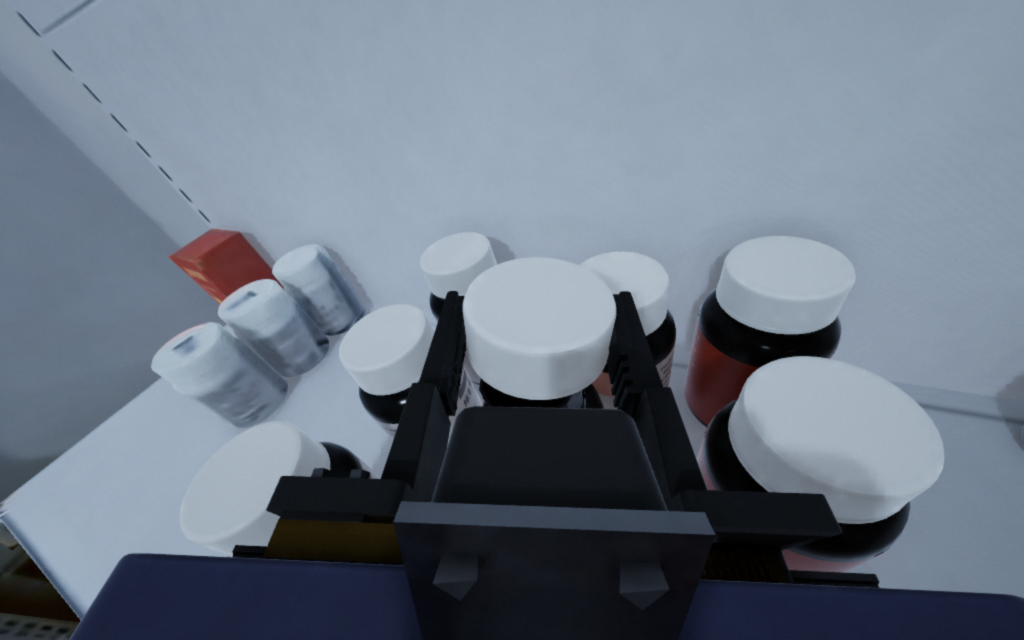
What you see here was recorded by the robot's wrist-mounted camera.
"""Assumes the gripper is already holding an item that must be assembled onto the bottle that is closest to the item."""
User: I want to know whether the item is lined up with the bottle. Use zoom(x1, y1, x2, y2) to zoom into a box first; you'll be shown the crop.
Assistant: zoom(460, 270, 700, 510)
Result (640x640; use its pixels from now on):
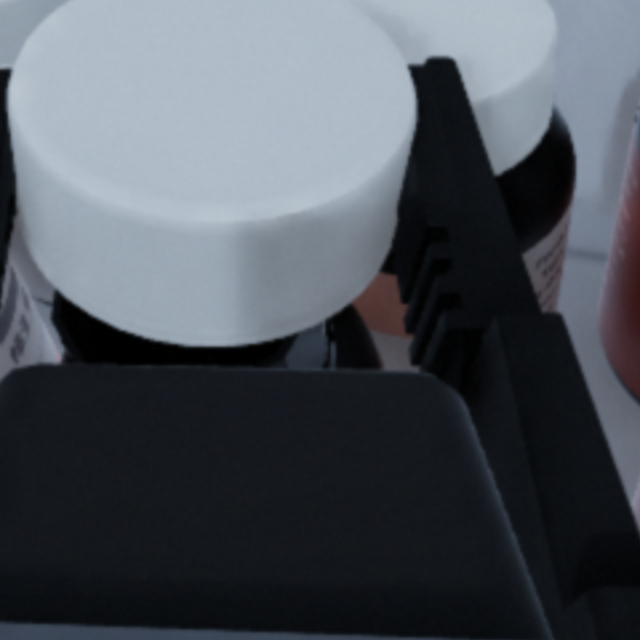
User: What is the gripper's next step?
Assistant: Swing the item's back end 12° to the left, pivoting on its lower end. Shift the item 6.5 mm to the left and 7.6 mm further from the camera. Then slide it straight on.
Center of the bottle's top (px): (182, 280)
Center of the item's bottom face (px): (205, 189)
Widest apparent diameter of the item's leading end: 379 px
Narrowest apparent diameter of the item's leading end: 272 px
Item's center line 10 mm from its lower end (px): (207, 131)
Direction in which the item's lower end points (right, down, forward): [0.02, 0.74, 0.67]
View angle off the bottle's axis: 38°
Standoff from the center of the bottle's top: 26.5 mm
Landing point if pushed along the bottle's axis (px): (234, 308)
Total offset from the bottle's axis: 10.0 mm
